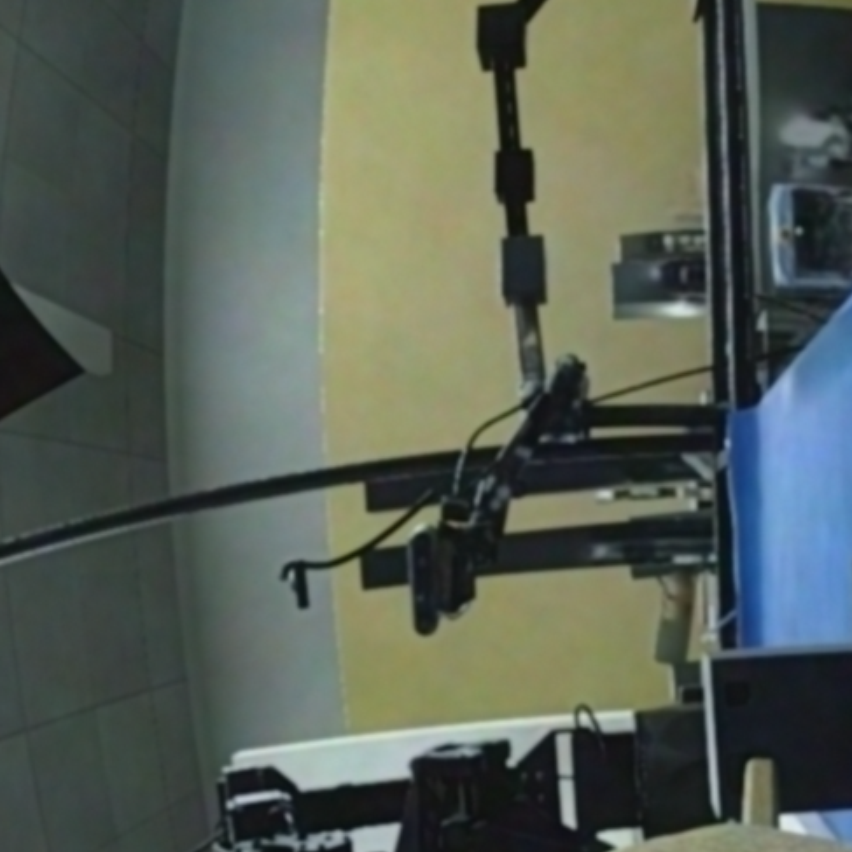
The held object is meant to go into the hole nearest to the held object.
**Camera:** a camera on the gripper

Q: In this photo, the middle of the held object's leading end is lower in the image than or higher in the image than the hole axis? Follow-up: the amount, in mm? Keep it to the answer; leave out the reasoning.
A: higher, 5.1 mm
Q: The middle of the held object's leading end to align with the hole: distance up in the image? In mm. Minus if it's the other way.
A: -5.1
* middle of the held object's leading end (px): [763, 778]
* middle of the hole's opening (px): [742, 774]
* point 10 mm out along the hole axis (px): [745, 779]
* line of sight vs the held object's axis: 14 degrees
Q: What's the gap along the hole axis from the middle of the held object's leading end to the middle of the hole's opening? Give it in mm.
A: Unclear at this size: probably 0 to 41 mm. A closer look would help.
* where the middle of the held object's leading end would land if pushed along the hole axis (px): [753, 762]
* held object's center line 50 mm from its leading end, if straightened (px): [783, 811]
